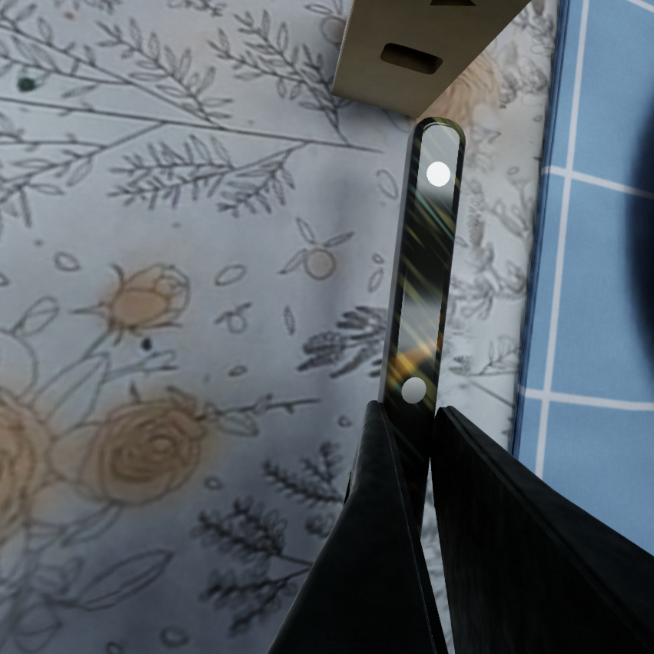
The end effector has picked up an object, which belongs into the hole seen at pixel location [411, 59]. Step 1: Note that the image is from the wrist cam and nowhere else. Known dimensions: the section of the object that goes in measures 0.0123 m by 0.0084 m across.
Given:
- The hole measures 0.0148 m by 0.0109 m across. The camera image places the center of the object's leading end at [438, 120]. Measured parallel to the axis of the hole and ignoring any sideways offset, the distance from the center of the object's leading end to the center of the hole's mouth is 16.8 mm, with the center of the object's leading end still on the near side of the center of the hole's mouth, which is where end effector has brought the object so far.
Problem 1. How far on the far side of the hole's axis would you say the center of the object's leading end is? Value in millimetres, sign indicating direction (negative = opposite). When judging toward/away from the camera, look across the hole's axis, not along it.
-6.9

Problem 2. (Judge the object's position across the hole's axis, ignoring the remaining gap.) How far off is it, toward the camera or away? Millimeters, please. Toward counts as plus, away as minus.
+6.9 mm

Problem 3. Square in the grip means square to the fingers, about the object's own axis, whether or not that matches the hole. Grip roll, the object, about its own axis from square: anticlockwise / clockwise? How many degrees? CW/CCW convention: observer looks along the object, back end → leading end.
6.1° clockwise

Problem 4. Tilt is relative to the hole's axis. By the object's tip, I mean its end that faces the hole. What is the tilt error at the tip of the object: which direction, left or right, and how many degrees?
Left, 3.4°

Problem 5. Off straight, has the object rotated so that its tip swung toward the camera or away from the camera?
Toward the camera

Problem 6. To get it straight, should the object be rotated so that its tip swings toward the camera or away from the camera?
Away from the camera

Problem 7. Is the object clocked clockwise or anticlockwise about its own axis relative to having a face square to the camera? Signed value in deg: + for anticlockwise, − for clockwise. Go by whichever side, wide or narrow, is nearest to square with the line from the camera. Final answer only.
-17.7

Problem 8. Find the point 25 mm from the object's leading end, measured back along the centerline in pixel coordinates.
[426, 228]

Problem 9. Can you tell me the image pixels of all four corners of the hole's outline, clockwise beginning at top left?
[387, 40], [445, 59], [432, 75], [378, 60]

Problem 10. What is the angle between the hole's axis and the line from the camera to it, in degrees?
63.4

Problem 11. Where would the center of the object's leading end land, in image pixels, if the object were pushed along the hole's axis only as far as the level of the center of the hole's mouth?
[450, 53]

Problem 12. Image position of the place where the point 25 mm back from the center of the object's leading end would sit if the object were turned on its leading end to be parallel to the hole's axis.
[420, 226]

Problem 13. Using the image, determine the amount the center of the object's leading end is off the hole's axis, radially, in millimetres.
11.4
